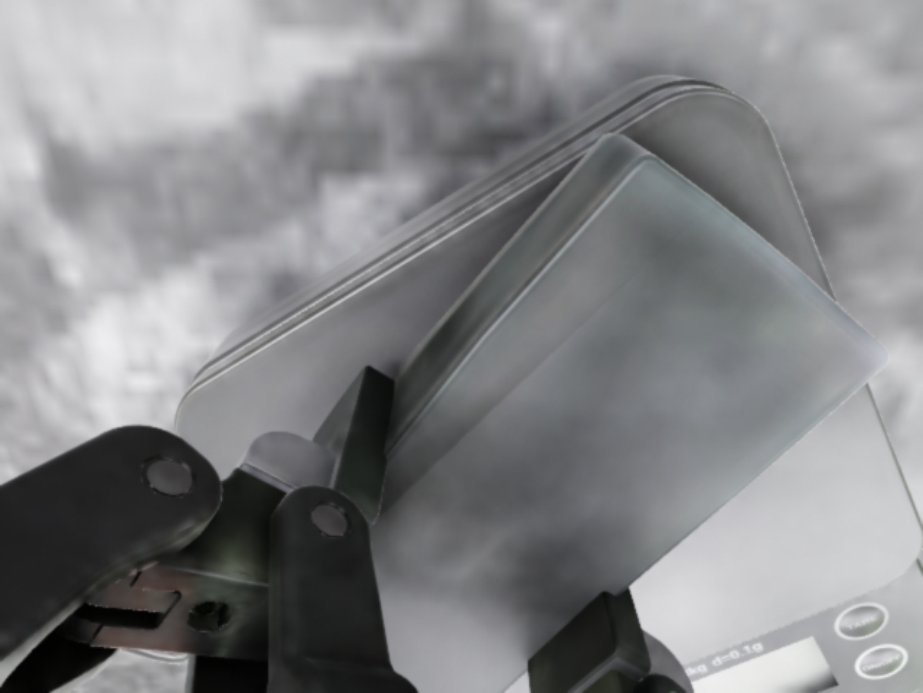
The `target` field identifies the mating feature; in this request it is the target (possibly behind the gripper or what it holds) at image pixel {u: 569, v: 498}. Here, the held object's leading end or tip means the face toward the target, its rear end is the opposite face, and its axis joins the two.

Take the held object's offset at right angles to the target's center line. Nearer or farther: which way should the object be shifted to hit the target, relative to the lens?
Farther
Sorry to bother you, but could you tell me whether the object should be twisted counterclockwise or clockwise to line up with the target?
Clockwise
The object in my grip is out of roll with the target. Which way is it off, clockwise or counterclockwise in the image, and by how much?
Counterclockwise, by 21°.
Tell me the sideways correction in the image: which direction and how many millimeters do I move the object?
Right, 17 mm
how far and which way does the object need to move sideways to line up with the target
17 mm right
